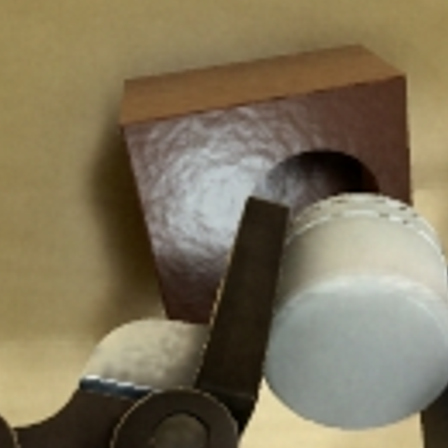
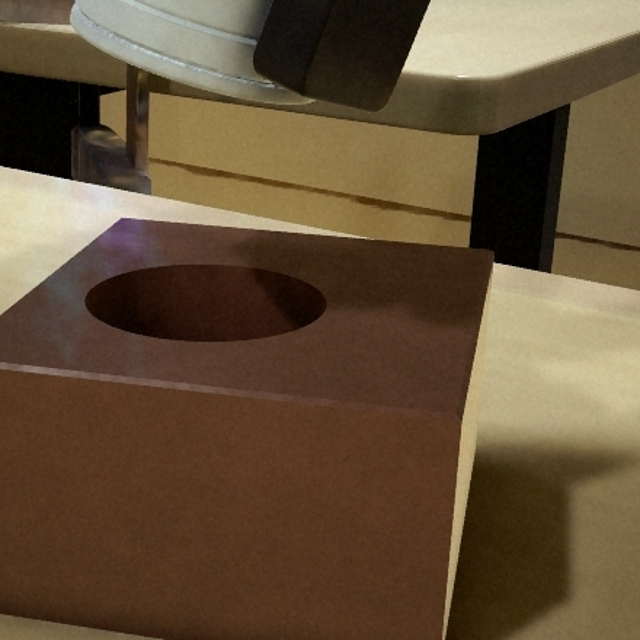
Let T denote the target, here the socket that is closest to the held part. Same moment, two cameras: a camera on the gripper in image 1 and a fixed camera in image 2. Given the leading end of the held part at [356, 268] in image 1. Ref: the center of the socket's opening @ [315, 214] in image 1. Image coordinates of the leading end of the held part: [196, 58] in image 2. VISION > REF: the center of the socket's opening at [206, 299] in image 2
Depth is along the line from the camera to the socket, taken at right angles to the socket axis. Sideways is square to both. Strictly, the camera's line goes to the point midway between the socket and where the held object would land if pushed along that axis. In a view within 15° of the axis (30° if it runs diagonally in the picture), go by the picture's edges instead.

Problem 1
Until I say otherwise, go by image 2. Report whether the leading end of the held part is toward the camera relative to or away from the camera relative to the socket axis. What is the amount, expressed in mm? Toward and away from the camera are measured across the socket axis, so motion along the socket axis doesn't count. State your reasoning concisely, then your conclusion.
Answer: Image 2: leading end at [196, 58], socket at [206, 299]
Image 1: leading end at [356, 268], socket at [315, 214]
Let g be the gap along the axis, d the offset away from image 2's camera, and s the offset to the right in image 2
s ≈ -1.5 mm
In image 2 it looks 29.3 mm out along the axis: 0.94 g + 0.33 d = 29.3
In image 1 it looks 12.1 mm out along the axis: 0.51 g + 0.86 d - 0.05 s = 12.1
Solving: g = 33.2 mm, d = -5.7 mm
=> Toward, 5.7 mm
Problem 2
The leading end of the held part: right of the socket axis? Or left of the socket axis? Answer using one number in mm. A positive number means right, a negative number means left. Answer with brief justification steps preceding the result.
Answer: Leading end at [196, 58], socket at [206, 299]
Gap along the axis ≈ 33.0 mm
Pushed straight in, it lands at [194, 313]
Its miss has a component of 11.6 px left
Scale that way ≈ 7.51 px/mm
Offset = 11.6 / 7.51 = 1.5 mm
=> -1.5
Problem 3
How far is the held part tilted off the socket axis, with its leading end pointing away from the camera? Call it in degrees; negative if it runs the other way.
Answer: 4
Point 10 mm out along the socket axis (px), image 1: [326, 235]
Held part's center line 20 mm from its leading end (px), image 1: [361, 347]
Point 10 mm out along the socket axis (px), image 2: [207, 228]
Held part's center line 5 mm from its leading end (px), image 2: [207, 19]
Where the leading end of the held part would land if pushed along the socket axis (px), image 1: [312, 191]
